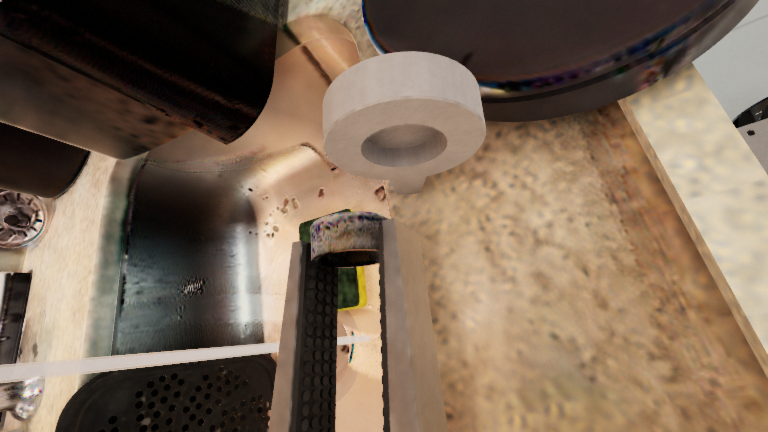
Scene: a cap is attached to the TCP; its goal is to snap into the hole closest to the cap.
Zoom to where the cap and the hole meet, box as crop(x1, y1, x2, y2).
crop(220, 100, 500, 380)
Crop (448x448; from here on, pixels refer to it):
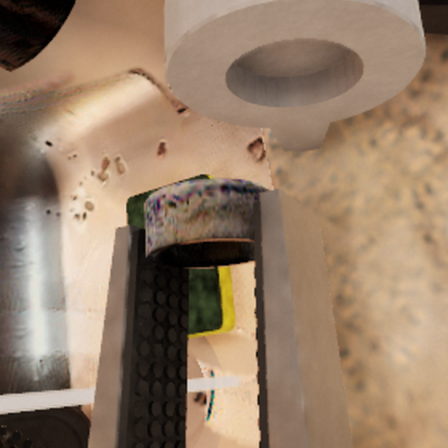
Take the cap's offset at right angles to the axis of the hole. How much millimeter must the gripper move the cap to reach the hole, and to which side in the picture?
20.8 mm to the right
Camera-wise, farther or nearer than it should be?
Farther
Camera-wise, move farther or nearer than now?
Nearer
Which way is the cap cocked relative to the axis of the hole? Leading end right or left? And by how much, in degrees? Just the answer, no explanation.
Left, 2°
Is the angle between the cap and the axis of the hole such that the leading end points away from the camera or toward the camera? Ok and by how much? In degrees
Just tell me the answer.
Toward, 1°
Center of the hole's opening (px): x=294, y=77
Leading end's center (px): x=209, y=196
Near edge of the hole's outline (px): x=298, y=38
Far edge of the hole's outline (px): x=290, y=107
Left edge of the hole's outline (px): x=225, y=80
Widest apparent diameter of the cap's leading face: 128 px
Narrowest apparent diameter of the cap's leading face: 36 px
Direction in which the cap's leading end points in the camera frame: [-0.09, -0.95, 0.29]
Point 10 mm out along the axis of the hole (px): x=297, y=118
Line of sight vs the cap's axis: 74°
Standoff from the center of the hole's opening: 23.0 mm
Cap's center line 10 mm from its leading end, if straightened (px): x=210, y=239
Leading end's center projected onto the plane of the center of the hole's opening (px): x=206, y=107
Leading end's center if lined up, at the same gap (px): x=302, y=174
